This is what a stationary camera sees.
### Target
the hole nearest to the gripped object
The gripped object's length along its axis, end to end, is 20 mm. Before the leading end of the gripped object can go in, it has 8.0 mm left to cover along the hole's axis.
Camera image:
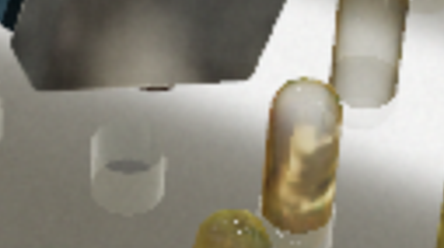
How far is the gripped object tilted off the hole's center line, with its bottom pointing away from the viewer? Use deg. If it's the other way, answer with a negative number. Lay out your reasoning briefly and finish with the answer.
If it were straight, the gripped object would be seen about 42° from end-on
It's seen about 46° from end-on
Its back end leans 46 - 42 = 4° away from the viewer, so its bottom points toward the viewer
=> -4
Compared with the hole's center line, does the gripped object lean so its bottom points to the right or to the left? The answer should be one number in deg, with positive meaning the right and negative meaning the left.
-8
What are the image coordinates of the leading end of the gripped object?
(149, 82)
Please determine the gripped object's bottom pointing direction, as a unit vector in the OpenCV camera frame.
[-0.18, 0.65, 0.74]
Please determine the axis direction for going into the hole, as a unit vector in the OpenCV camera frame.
[-0.04, 0.61, 0.79]
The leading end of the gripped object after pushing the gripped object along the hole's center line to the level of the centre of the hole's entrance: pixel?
(146, 145)
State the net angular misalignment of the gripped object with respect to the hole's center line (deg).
9
